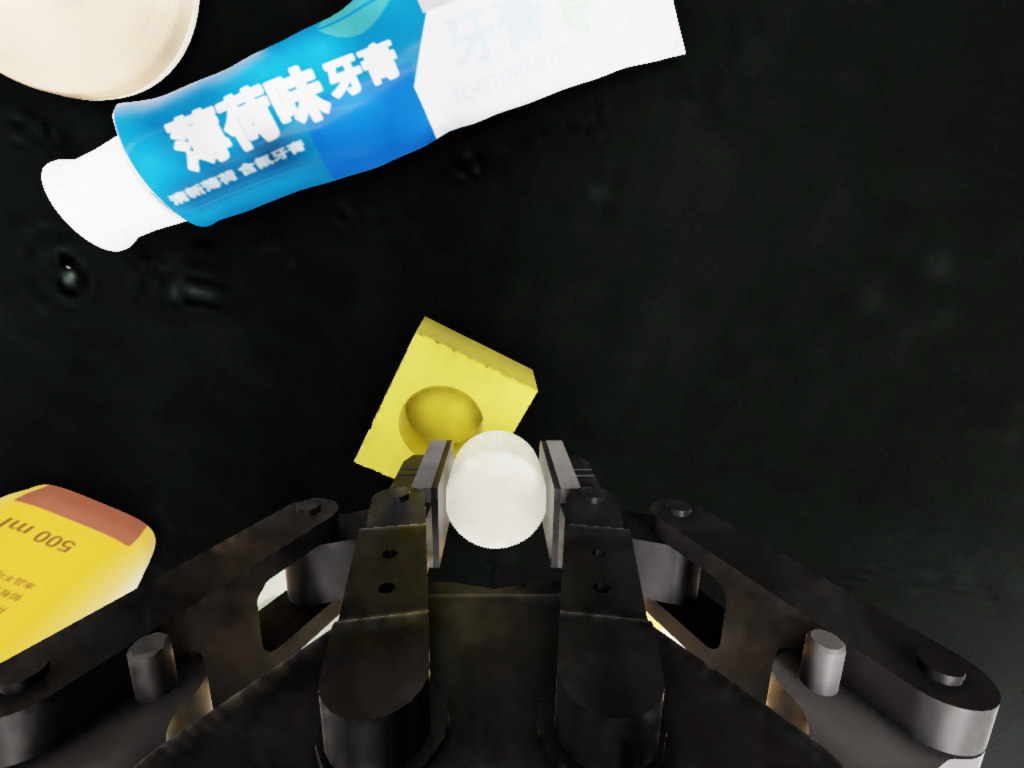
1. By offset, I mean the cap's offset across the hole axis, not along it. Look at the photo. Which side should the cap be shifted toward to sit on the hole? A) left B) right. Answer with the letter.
A
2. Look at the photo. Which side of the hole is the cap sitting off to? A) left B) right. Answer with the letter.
B
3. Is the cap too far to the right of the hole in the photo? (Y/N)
Y
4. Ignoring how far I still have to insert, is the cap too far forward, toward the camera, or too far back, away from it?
It's too far back.
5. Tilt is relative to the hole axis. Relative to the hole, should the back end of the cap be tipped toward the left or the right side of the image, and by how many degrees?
Toward the right side, 2 degrees
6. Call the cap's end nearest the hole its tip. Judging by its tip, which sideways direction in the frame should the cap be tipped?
Left
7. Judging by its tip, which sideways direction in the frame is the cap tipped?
Right
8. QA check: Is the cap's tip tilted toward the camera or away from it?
The tip is tilted 13° away from the camera.
